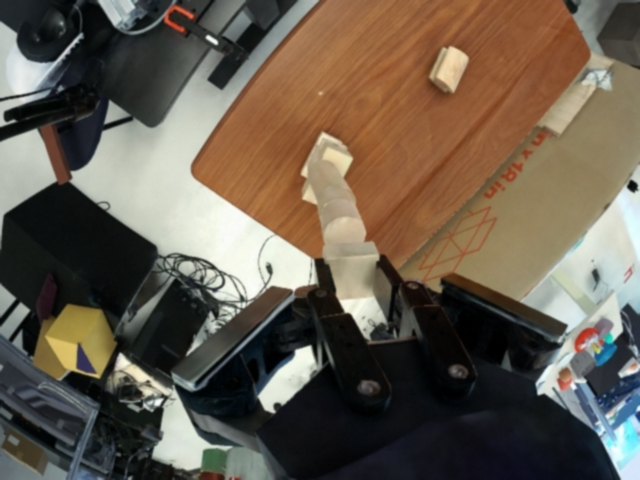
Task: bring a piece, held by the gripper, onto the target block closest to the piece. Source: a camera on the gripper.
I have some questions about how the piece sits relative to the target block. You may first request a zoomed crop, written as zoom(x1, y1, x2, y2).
zoom(270, 200, 390, 320)
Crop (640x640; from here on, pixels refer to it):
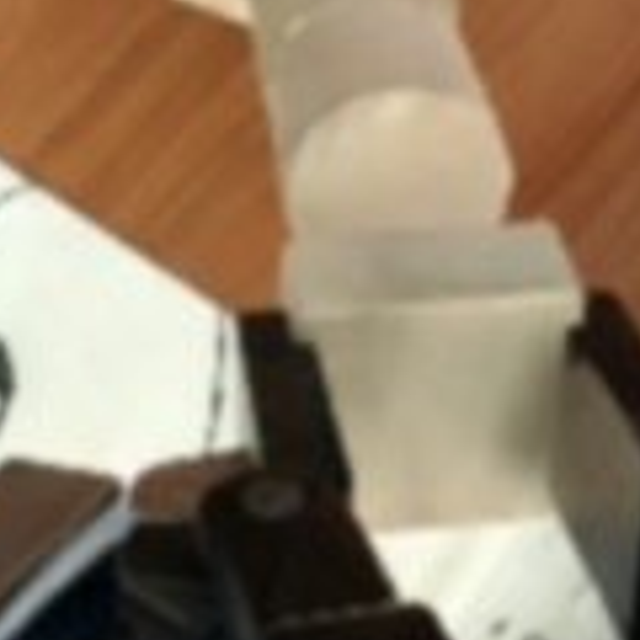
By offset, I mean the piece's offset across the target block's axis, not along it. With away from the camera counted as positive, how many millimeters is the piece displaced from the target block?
2 mm
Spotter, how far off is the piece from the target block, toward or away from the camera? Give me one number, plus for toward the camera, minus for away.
-2 mm
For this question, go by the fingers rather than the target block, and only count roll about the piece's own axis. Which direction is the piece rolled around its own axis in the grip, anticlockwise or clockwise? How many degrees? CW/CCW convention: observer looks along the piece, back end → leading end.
1° anticlockwise
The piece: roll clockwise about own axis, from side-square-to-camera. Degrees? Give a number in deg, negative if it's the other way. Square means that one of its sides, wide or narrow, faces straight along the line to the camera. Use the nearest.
14
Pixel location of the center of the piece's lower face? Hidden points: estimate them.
x=412, y=342
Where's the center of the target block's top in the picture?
x=398, y=192
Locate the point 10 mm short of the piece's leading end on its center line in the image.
x=428, y=397
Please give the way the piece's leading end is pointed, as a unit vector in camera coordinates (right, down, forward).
[-0.09, -0.51, 0.86]
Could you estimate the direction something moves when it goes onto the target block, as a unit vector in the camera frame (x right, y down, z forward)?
[-0.07, -0.49, 0.87]
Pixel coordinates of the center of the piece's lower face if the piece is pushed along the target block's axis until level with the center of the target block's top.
x=380, y=213
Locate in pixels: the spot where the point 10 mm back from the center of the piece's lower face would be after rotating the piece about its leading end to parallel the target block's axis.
x=426, y=395
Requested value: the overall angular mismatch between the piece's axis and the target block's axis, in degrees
2
